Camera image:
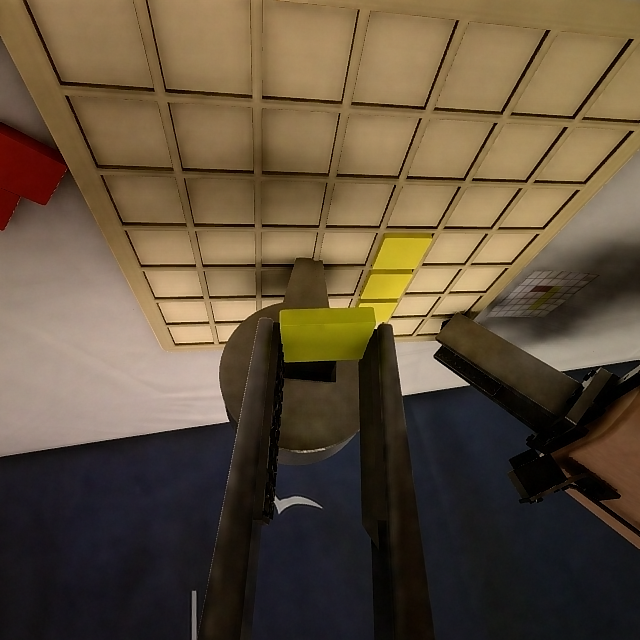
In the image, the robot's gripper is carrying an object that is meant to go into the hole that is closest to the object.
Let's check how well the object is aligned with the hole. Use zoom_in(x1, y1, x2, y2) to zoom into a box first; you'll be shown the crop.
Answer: zoom_in(190, 200, 440, 450)
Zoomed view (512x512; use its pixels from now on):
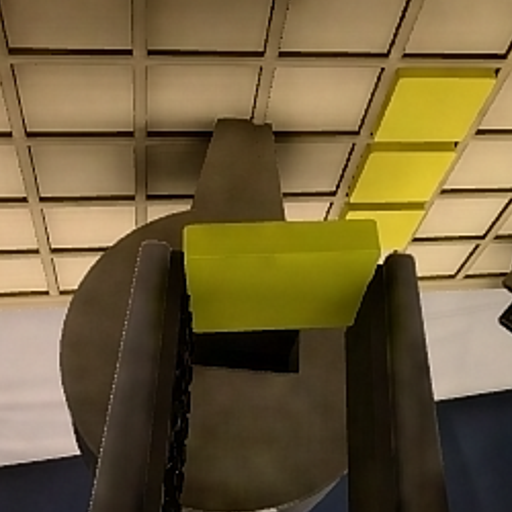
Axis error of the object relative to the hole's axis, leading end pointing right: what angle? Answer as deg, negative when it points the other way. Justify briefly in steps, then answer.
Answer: Leading end at (272, 315)
20 mm back along its center line: (280, 255)
If it were straight, that would be at (294, 252)
The difference has a component of 12.3 px left
At about 7.55 px/mm, that's 12.3 / 7.55 = 1.6 mm
Its back end leans asin(1.6 / 20) = 5° that way, so its leading end points right
Answer: 5
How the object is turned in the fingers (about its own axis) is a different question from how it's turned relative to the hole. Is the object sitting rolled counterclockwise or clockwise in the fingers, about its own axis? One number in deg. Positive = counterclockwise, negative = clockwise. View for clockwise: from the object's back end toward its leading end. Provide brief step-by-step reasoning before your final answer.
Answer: Across its leading end, its midline runs from (191, 318) to (352, 311)
Square in the fingers, that would run from (191, 311) to (353, 319)
So it's rolled about 6° counterclockwise
Answer: 6
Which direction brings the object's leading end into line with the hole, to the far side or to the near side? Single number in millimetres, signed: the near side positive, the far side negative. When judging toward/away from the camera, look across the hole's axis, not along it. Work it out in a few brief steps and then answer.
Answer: Leading end at (272, 315), hole at (229, 345)
Gap along the axis ≈ 46.6 mm
Pushed straight in, it lands at (239, 410)
Its miss has a component of 60.0 px to the near side
Scale that way ≈ 4.5 px/mm
Offset = 60.0 / 4.5 = 13.3 mm
Answer: -13.3
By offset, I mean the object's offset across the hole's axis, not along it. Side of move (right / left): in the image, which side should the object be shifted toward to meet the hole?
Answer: Left
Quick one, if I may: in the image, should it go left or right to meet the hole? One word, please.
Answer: left
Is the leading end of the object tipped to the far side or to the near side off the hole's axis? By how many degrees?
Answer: Far side, 3 degrees
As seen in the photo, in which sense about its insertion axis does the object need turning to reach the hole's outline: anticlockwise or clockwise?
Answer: clockwise
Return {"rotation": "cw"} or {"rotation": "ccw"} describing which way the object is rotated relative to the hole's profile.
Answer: {"rotation": "ccw"}
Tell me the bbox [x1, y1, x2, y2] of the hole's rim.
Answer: [155, 316, 300, 374]
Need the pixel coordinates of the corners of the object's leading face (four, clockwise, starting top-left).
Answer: (190, 303), (350, 297), (354, 326), (191, 333)
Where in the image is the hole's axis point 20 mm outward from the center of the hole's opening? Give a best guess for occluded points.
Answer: (240, 304)
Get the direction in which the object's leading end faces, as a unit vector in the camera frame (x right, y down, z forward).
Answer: [-0.05, 0.47, 0.88]
